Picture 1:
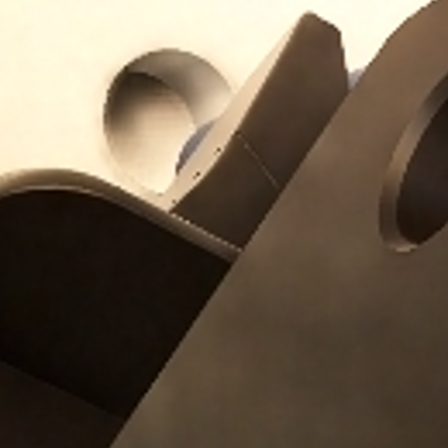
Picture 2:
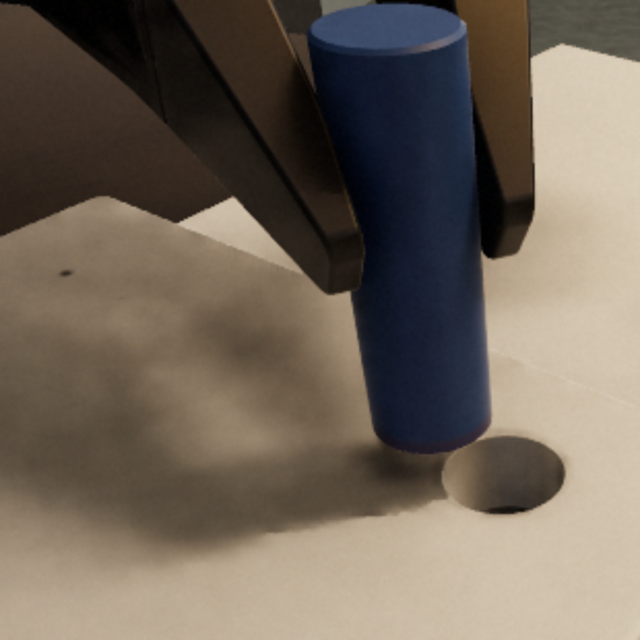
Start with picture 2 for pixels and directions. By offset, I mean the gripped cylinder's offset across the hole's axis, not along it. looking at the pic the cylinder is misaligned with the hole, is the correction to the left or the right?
to the right
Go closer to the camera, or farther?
Closer.
